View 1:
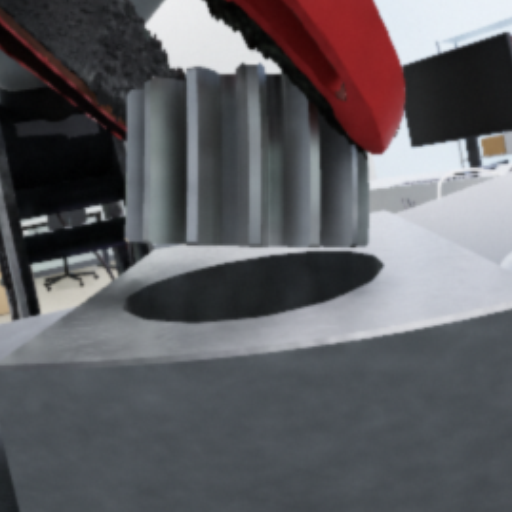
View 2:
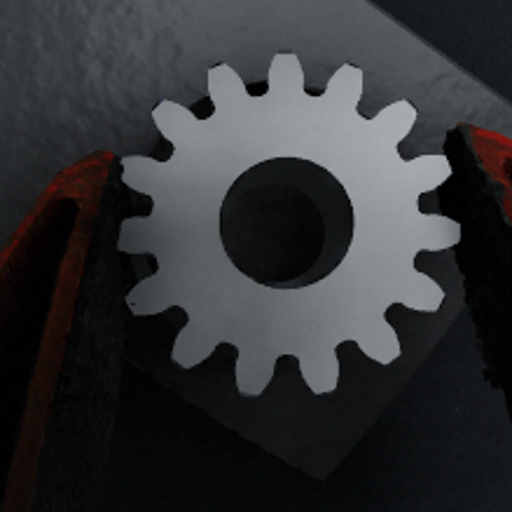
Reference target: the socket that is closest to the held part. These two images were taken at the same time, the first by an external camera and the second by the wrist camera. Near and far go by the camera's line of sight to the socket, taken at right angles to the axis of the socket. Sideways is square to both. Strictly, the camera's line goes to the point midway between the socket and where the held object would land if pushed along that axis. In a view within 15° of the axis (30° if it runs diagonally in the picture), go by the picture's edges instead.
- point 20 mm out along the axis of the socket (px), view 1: [234, 166]
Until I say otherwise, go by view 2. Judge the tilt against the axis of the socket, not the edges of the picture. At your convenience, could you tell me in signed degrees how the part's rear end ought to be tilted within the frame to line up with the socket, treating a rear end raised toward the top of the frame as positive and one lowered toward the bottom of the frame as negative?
-13°
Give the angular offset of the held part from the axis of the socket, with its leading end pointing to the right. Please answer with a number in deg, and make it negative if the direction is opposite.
0
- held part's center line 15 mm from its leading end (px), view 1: [247, 156]
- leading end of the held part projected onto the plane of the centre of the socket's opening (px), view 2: [271, 226]
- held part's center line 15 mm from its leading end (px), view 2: [281, 227]
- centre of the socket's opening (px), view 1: [252, 280]
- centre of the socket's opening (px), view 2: [270, 224]
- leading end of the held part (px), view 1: [246, 244]
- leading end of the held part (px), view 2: [274, 233]
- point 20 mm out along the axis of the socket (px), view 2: [279, 248]
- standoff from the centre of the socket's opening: 6.6 mm
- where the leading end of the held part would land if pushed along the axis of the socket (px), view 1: [251, 281]
